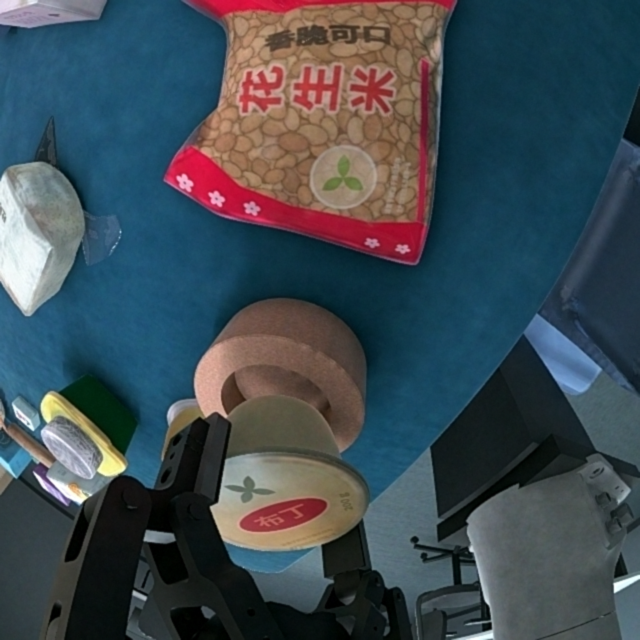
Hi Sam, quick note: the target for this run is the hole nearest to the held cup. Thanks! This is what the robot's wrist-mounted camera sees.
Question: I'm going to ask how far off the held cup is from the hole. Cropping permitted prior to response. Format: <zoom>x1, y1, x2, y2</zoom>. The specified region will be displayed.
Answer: <zoom>140, 280, 390, 530</zoom>
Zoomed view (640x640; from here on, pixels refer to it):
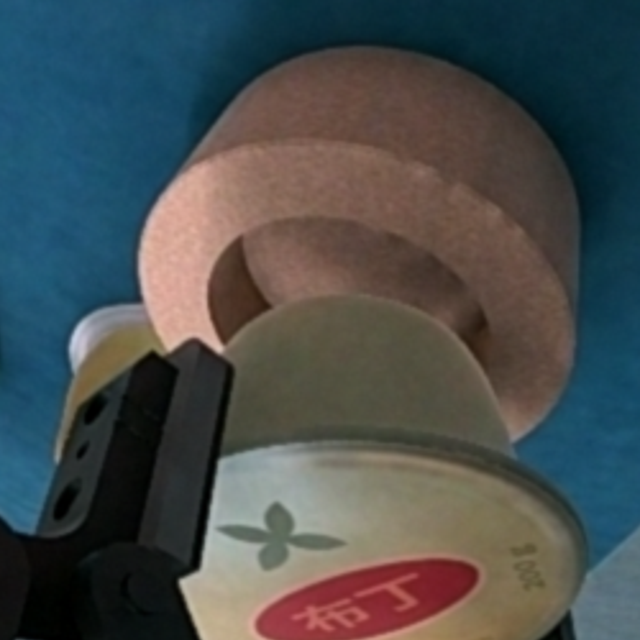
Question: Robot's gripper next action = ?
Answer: Tilt the held cup's tail end 12° left and 9° away from the camera, pivoting on its leading end. Shift the held cup 4 mm left and 2 mm toward the camera. Then guide it straight in.
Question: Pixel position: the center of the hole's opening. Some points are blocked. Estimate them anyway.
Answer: (345, 335)
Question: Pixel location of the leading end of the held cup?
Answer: (346, 392)
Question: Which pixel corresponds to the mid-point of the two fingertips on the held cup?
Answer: (365, 489)
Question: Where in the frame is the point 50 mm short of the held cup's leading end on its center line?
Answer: (351, 597)
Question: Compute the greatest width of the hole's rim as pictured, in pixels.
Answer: 294 px
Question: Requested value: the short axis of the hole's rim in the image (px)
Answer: 199 px
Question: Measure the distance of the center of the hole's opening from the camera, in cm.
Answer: 17.9 cm
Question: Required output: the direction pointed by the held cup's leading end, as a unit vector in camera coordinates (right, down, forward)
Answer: [-0.12, -0.40, 0.91]
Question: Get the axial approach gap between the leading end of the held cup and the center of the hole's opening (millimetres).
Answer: 13 mm
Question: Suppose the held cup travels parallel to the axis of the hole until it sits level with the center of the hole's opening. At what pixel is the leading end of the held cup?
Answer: (361, 348)
